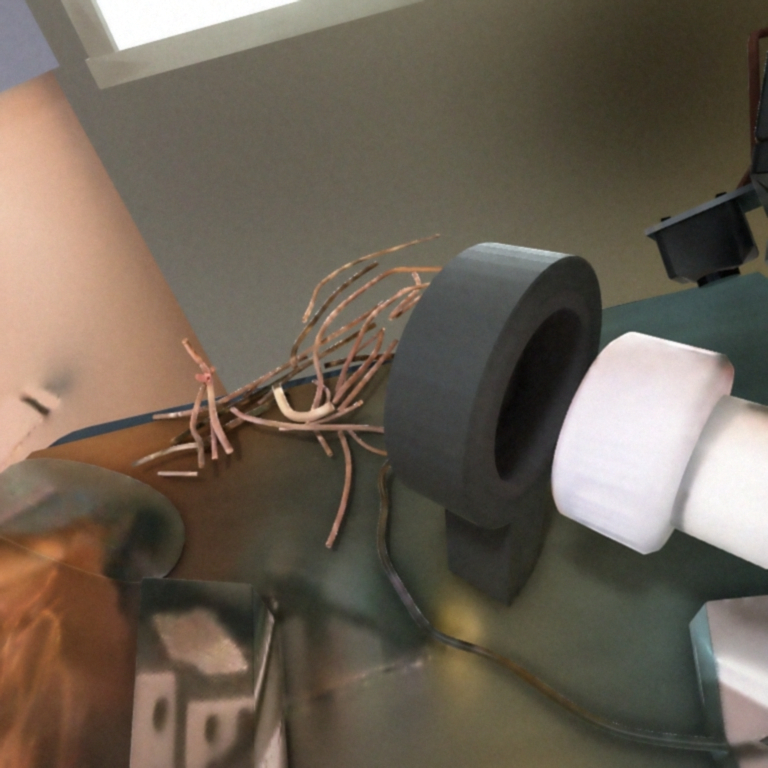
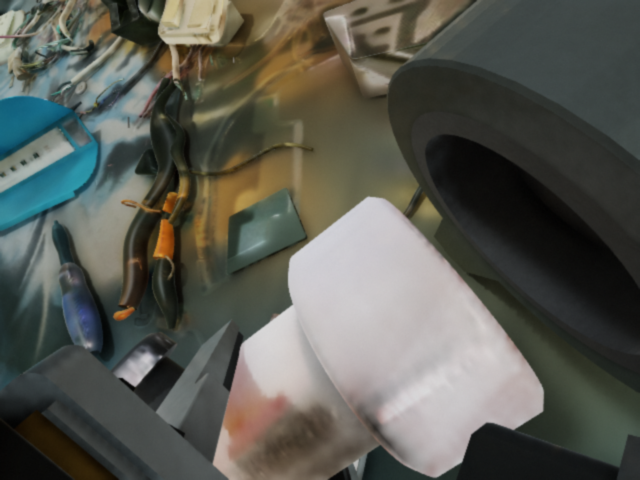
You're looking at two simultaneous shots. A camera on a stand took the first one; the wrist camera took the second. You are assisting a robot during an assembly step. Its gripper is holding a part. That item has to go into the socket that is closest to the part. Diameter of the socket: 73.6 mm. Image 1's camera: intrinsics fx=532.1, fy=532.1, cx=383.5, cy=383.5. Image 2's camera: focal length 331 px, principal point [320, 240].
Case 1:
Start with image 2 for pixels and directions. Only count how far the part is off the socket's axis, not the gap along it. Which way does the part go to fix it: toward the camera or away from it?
Toward the camera, 3 mm.
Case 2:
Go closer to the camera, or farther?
Closer.
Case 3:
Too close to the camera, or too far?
Too far.
